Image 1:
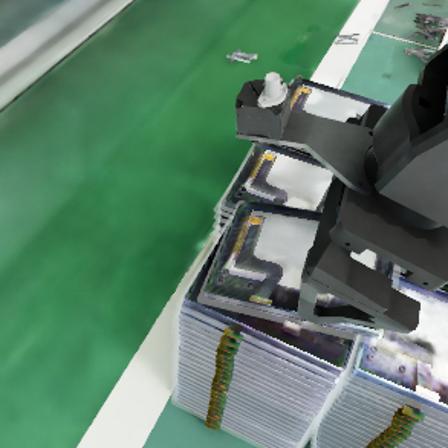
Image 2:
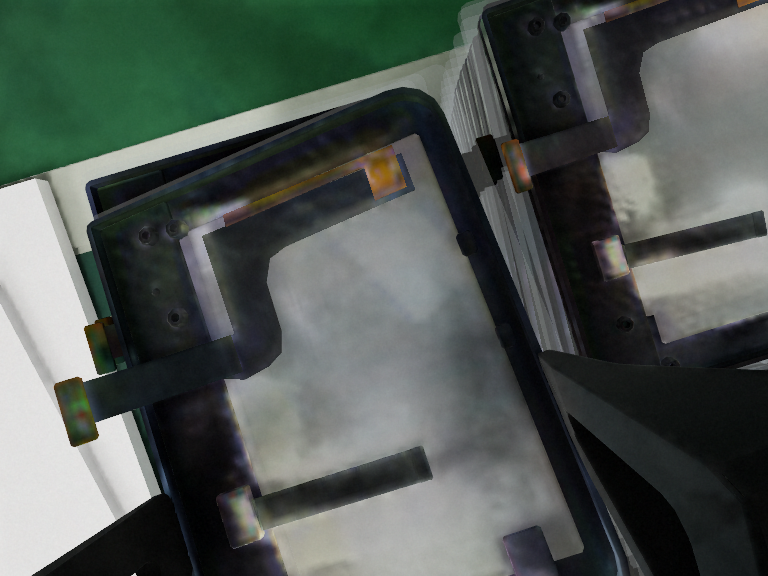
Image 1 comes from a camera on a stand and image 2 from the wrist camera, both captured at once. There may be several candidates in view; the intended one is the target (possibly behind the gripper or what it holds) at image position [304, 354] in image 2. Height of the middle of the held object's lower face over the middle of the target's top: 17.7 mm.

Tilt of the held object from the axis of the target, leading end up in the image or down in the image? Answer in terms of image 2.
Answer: Down

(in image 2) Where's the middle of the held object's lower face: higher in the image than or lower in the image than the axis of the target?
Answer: Lower

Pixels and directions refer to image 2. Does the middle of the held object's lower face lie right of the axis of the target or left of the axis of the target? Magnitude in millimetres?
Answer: Right, 12.6 mm

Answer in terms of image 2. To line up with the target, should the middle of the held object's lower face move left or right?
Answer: Left

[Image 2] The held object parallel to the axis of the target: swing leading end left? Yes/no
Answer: Yes

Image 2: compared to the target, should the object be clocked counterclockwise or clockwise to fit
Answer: clockwise

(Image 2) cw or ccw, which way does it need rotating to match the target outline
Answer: cw
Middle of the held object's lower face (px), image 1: (303, 264)
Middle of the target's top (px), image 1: (283, 284)
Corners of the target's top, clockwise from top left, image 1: (233, 214), (379, 271), (345, 372), (182, 298)
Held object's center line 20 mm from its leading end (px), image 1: (302, 247)
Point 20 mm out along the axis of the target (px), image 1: (287, 268)
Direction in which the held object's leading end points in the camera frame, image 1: [0.16, 0.67, 0.72]
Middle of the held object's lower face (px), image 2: (343, 391)
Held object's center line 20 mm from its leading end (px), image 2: (319, 401)
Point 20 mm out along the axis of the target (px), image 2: (288, 369)
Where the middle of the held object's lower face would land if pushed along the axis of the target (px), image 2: (351, 375)
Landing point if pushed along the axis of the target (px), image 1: (299, 278)
